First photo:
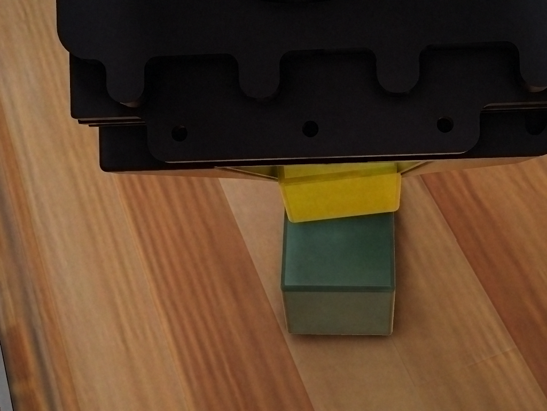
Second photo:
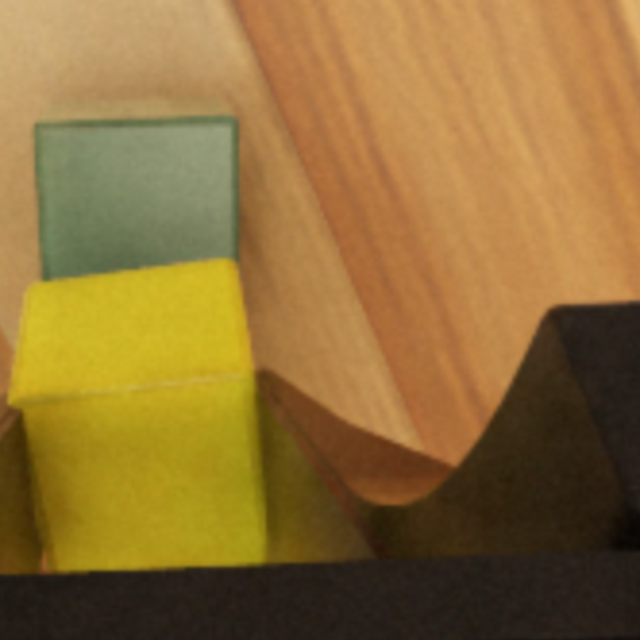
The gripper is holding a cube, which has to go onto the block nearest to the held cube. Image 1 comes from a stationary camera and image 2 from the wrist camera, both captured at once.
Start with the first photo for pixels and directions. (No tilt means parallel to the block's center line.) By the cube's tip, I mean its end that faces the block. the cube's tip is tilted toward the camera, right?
no
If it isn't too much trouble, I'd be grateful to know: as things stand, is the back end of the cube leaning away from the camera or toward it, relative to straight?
Toward
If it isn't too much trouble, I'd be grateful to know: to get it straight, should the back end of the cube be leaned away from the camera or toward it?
Away
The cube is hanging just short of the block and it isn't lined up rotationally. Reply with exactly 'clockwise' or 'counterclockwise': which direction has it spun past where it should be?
counterclockwise
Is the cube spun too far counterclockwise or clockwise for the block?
Counterclockwise
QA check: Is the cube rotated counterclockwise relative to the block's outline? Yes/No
Yes
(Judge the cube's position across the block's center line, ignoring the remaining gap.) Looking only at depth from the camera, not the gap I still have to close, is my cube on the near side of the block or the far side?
It's on the near side.
